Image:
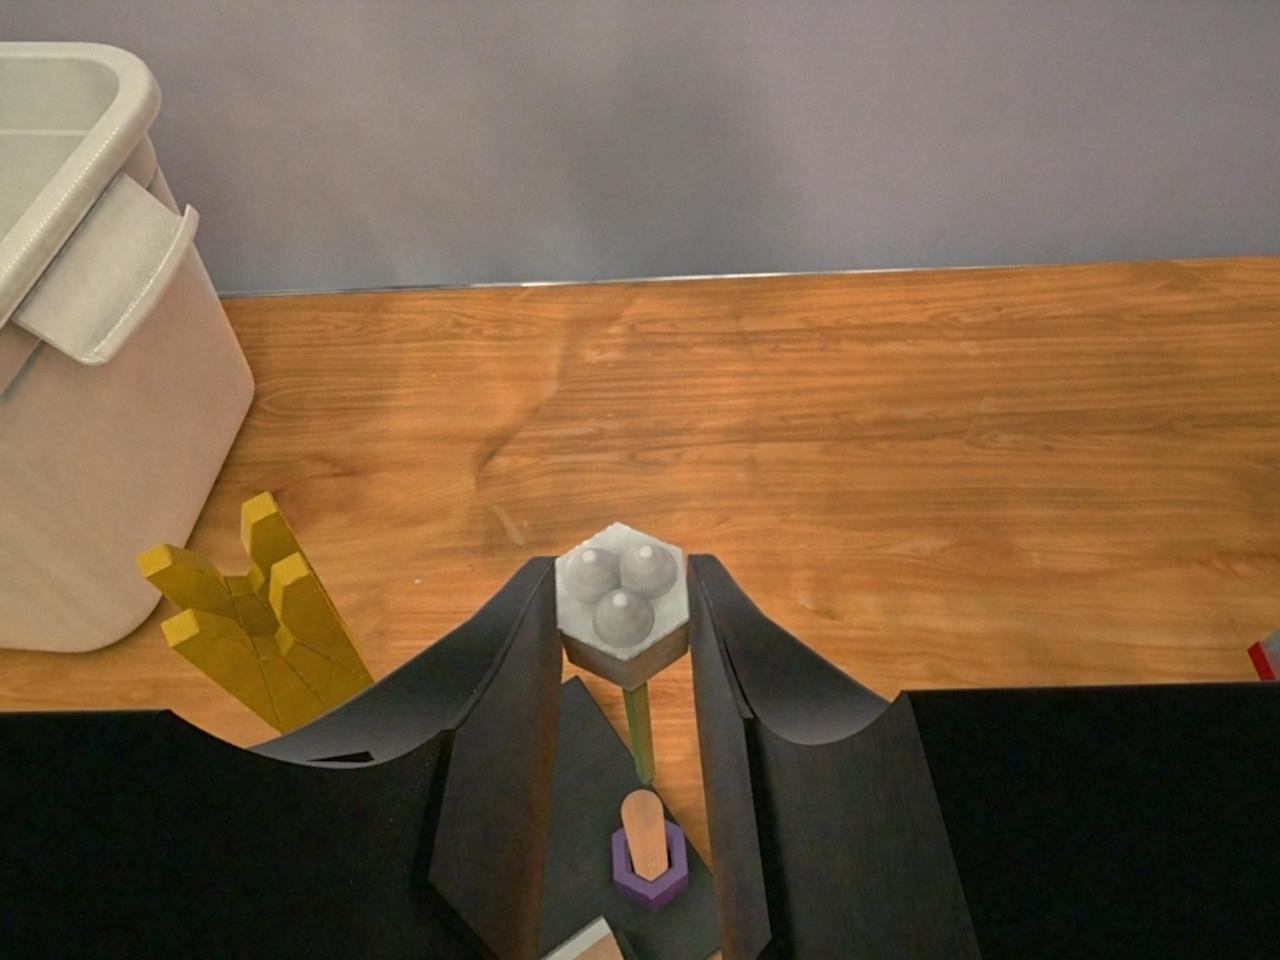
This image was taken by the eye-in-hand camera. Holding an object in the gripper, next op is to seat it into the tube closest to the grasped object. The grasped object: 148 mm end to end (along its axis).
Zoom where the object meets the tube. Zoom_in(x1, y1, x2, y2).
zoom_in(560, 720, 730, 890)
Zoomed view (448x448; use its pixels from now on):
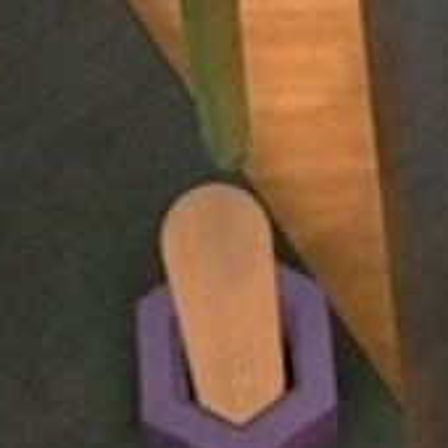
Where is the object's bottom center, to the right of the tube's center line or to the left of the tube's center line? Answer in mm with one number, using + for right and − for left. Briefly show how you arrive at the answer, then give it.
Bottom at [228, 151], tube at [216, 239]
Gap along the axis ≈ 24.0 mm
Pushed straight in, it lands at [237, 216]
Its miss has a component of 24.3 px right
Scale that way ≈ 8.6 px/mm
Offset = 24.3 / 8.6 = 2.8 mm
Answer: 2.8
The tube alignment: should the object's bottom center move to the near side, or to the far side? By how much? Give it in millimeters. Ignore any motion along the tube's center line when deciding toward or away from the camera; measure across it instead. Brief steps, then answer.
Bottom at [228, 151], tube at [216, 239]
Gap along the axis ≈ 24.0 mm
Pushed straight in, it lands at [237, 216]
Its miss has a component of 19.1 px to the far side
Scale that way ≈ 8.8 px/mm
Offset = 19.1 / 8.8 = 2.2 mm
Answer: near side, 2.2 mm
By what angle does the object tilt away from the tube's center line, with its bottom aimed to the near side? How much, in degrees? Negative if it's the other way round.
-7
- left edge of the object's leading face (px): [209, 154]
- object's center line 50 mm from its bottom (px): [214, 42]
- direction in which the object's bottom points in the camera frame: [0.03, 0.49, 0.87]
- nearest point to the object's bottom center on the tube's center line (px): [205, 175]
